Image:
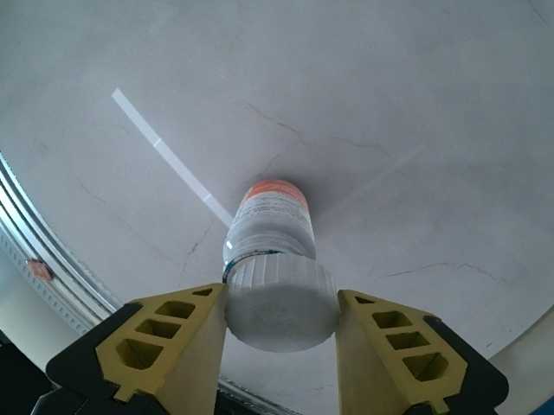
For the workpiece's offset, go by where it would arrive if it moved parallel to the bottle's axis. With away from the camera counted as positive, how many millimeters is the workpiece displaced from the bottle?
2.2 mm
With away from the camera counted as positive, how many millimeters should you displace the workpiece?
-2.2 mm
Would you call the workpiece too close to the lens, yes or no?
No
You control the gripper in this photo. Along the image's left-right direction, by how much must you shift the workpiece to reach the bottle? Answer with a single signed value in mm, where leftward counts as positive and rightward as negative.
+6.6 mm
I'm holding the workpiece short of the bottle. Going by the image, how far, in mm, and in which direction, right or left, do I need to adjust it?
6.6 mm, left
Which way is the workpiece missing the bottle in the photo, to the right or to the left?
It's missing it to the right.
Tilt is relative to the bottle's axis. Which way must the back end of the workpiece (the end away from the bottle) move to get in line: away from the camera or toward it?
Toward it
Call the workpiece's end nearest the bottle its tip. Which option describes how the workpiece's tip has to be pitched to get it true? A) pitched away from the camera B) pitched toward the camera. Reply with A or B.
A
